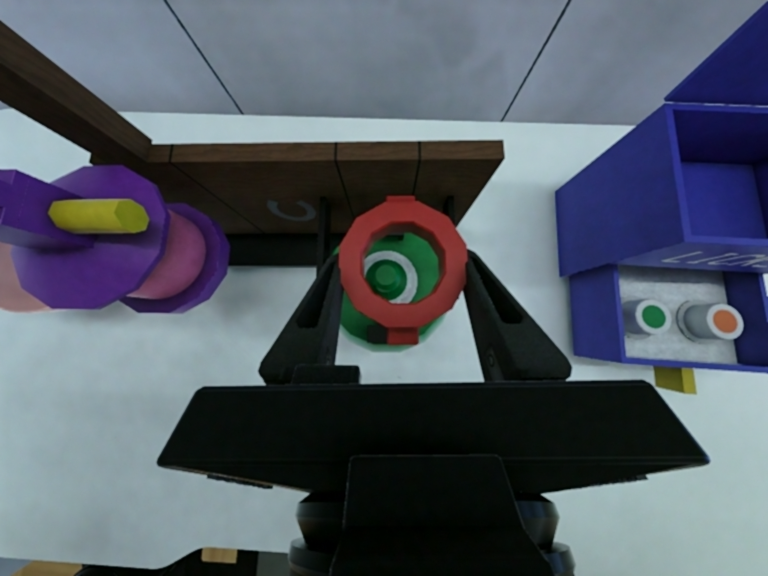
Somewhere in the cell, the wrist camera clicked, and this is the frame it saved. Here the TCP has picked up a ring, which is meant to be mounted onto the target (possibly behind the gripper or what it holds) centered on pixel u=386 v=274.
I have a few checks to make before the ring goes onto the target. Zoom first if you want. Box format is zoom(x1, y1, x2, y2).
zoom(350, 140, 550, 340)
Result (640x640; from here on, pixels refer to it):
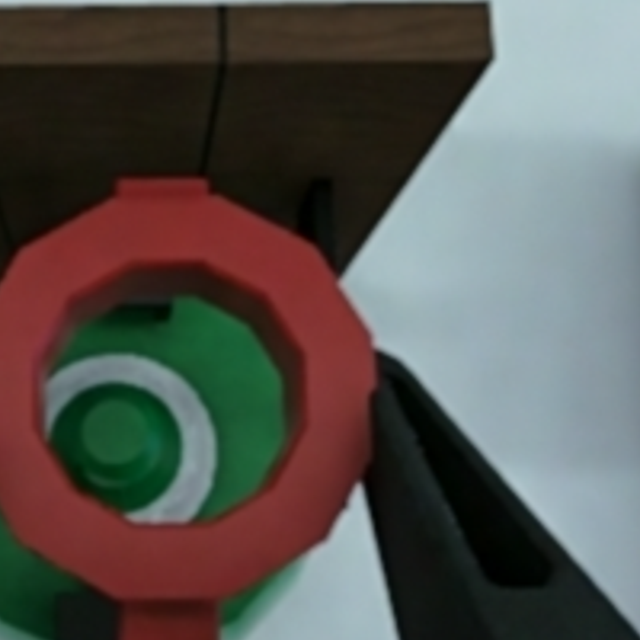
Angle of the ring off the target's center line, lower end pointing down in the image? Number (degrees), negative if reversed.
-1.1
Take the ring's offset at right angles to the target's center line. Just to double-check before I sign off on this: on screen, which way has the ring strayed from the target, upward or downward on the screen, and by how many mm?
Downward, 4 mm
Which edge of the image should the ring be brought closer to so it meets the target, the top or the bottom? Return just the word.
top
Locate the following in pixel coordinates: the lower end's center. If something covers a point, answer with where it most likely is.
(164, 410)
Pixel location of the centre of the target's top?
(115, 431)
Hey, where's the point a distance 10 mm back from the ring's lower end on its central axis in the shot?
(168, 396)
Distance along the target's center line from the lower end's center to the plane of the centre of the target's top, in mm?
Can't tell exactly when looking along the axis: roughly 26 to 43 mm. A look from the side would help.
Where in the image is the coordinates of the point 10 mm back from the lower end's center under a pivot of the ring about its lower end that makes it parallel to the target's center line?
(167, 395)
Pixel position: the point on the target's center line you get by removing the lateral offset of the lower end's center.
(113, 390)
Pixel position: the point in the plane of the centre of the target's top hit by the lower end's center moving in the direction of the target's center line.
(155, 447)
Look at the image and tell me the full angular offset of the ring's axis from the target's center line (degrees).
1.1
